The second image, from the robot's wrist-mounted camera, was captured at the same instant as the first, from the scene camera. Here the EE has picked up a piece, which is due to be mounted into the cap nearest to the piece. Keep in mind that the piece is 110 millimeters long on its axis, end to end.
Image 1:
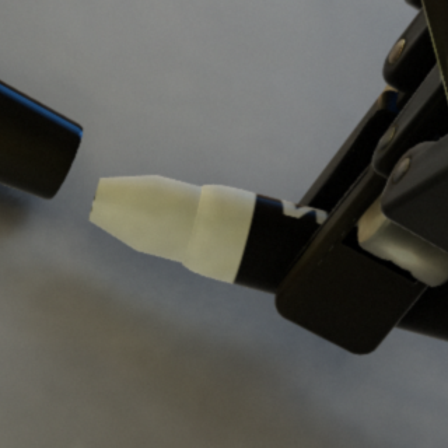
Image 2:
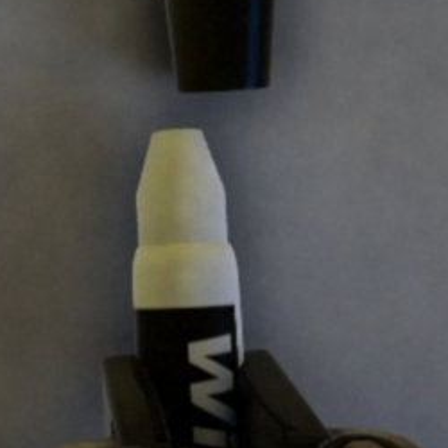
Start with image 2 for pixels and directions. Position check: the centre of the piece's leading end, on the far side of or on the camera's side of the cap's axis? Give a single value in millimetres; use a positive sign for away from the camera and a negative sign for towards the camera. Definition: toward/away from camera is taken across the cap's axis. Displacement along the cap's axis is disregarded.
-2.3

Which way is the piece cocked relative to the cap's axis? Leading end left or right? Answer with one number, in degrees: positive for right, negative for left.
-1

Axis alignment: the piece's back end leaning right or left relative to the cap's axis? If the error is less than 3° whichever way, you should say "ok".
ok

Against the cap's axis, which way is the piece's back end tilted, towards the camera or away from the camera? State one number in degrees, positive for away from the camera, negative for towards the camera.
-12

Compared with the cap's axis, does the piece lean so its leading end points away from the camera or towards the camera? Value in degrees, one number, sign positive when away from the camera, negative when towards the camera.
12

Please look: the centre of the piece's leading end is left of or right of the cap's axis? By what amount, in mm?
Left, 7.8 mm

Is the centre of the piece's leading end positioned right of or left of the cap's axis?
Left
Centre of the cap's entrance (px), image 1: [64, 162]
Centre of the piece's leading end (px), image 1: [94, 199]
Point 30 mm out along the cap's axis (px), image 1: [208, 227]
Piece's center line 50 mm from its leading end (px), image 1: [355, 268]
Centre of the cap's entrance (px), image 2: [223, 87]
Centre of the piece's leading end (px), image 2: [176, 132]
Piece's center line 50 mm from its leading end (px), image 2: [193, 437]
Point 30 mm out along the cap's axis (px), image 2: [228, 265]
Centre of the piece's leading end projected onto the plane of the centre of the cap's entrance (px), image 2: [175, 91]
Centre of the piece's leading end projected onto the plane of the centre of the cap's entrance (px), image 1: [61, 184]
